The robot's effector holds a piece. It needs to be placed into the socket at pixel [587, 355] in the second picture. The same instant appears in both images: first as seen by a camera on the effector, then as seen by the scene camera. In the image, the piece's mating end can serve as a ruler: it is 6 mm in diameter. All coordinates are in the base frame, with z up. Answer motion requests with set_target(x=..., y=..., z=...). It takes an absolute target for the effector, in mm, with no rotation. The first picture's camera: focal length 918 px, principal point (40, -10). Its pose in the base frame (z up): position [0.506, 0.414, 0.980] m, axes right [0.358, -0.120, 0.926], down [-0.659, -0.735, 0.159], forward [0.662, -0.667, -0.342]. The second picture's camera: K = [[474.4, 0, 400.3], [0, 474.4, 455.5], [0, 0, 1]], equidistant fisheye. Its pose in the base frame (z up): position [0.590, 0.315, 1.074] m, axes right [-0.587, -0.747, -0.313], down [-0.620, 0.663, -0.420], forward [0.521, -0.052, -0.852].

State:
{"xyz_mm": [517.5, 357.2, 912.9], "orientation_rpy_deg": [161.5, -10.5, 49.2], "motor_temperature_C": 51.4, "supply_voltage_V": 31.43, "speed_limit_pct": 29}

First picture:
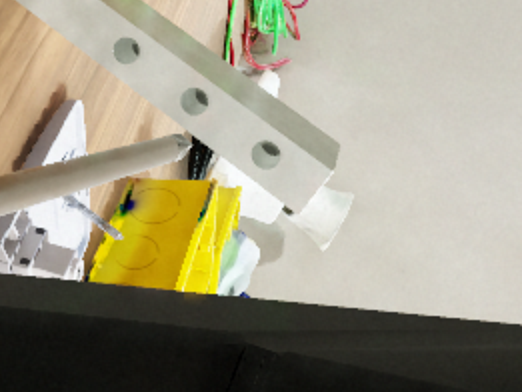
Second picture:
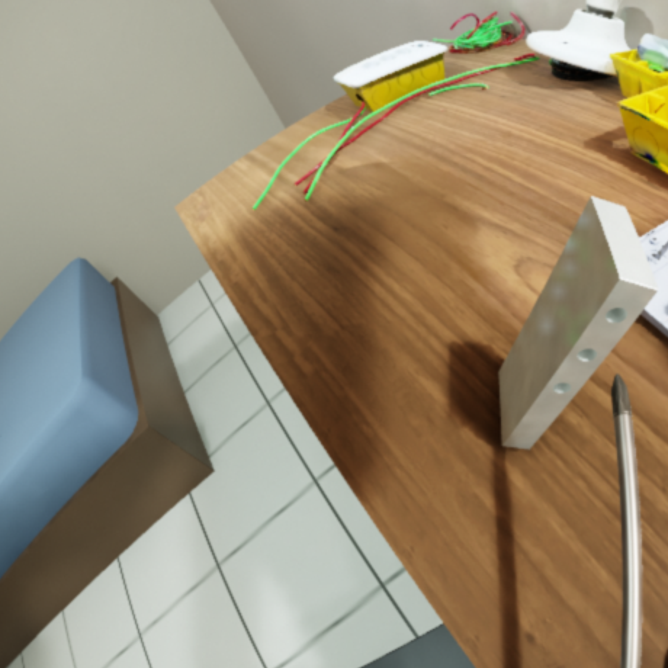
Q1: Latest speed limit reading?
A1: 29%
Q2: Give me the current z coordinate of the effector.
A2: 912.9 mm
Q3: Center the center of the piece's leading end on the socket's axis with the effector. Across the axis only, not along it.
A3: set_target(x=523.2, y=363.6, z=910.9)
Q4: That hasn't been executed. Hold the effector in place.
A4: set_target(x=517.5, y=357.2, z=912.9)
